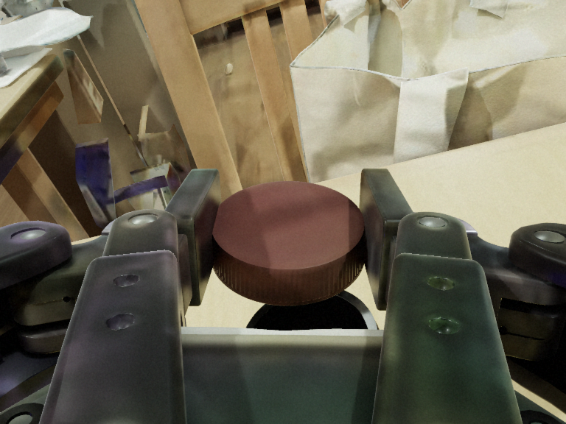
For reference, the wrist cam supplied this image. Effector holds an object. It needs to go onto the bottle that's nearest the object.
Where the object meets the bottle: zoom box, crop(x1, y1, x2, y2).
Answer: crop(140, 94, 470, 424)
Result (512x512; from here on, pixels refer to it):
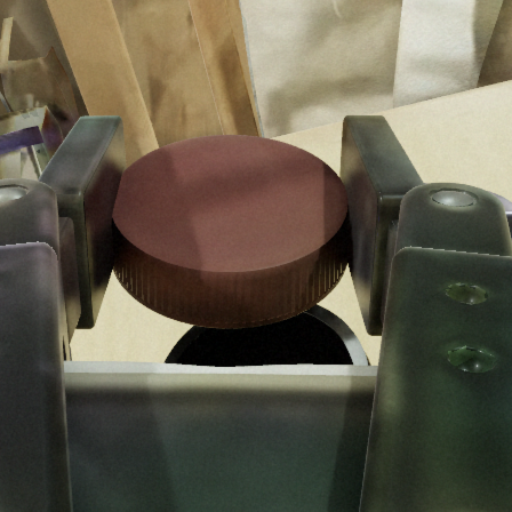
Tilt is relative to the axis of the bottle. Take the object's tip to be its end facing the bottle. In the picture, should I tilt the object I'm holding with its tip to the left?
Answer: No
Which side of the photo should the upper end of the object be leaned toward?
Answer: The left.
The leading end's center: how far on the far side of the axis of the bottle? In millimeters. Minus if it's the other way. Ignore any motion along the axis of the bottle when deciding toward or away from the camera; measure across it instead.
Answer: +23
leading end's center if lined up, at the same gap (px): (245, 345)
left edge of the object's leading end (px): (110, 261)
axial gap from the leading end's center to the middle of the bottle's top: 9 mm
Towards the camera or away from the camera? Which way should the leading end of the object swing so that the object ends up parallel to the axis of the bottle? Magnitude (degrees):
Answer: away, 2.1°
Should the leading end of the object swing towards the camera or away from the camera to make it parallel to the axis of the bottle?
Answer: away
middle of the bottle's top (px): (257, 379)
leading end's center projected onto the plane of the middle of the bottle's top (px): (240, 277)
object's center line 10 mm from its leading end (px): (228, 197)
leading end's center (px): (229, 243)
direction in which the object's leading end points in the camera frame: [0.01, 0.83, 0.56]
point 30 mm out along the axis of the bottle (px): (210, 248)
